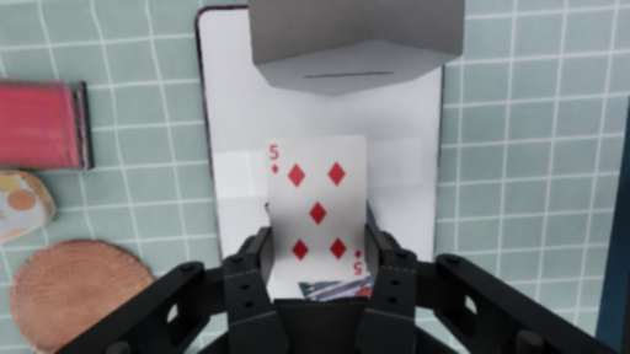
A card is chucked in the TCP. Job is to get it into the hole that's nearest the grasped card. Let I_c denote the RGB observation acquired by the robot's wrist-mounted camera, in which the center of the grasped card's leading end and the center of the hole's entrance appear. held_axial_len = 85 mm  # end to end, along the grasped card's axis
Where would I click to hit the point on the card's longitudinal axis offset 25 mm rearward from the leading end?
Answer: [316, 182]
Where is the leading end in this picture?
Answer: [315, 136]
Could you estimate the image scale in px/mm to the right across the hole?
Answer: 1.7
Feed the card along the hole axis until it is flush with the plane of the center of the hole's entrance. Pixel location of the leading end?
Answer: [311, 68]
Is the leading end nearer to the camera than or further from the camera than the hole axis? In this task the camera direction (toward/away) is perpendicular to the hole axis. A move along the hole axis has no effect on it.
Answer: nearer
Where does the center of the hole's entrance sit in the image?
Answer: [349, 74]
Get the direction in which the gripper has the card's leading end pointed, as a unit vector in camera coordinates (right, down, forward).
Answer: [-0.03, -0.98, -0.18]
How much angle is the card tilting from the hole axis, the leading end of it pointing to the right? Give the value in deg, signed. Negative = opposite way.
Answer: 1
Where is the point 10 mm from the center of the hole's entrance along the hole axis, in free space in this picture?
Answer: [349, 92]
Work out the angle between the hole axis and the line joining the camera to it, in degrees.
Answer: 78
